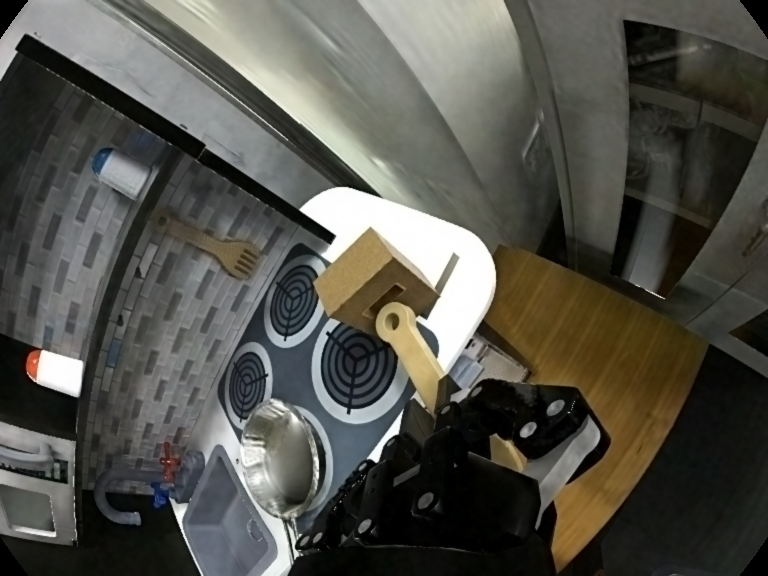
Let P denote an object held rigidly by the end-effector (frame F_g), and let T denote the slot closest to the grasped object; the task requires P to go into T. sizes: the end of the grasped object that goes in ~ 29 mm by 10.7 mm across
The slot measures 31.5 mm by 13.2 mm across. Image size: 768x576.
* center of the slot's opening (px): (384, 301)
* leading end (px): (386, 308)
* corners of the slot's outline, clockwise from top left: (363, 312), (395, 283), (404, 290), (373, 317)
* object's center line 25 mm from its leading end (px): (401, 334)
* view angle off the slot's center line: 55.3°
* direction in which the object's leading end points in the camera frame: [-0.42, -0.67, 0.62]
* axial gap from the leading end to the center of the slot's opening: 2.1 mm
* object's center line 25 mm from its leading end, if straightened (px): (402, 334)
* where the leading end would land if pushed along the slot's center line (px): (385, 306)

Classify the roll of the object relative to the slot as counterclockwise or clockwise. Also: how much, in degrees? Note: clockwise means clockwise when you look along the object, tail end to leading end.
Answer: 5.7° counterclockwise

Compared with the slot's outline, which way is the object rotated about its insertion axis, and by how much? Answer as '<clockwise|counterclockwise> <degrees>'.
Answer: counterclockwise 5.7

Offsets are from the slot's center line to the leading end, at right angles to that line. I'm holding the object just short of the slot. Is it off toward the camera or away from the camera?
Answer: It's off away from the camera.

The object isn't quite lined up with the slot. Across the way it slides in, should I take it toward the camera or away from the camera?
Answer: toward

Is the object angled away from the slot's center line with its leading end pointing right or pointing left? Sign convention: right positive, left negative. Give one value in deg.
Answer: +0.8
